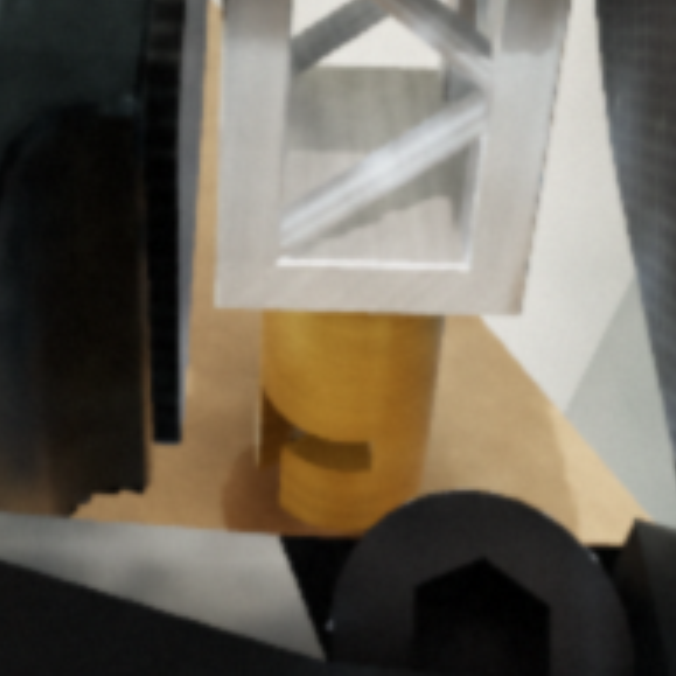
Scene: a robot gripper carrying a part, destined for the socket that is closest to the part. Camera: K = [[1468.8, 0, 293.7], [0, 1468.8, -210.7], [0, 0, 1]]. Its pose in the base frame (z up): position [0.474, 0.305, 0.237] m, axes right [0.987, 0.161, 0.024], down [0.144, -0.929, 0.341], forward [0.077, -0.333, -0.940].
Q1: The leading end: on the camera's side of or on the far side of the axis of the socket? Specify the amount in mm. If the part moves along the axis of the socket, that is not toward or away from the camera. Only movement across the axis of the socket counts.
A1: far side, 2.1 mm

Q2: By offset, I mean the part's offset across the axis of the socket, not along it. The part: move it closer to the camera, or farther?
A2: Closer

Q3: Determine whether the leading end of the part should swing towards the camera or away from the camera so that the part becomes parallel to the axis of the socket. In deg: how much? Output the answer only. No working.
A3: towards, 13.5°

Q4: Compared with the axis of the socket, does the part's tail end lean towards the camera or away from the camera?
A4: towards

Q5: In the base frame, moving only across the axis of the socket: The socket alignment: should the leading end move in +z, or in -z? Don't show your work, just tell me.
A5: +z

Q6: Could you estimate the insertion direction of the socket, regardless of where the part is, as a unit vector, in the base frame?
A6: [-0.15, -0.99, 0.00]

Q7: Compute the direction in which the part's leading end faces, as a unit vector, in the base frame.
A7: [0.12, -0.98, -0.15]

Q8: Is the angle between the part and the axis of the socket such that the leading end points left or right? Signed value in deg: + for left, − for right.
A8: -11.4

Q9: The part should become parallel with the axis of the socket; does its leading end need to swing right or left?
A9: left
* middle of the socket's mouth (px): [322, 519]
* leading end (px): [340, 458]
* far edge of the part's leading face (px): [364, 391]
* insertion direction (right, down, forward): [-0.30, 0.90, 0.32]
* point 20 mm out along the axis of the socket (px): [396, 342]
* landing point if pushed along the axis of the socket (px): [322, 500]
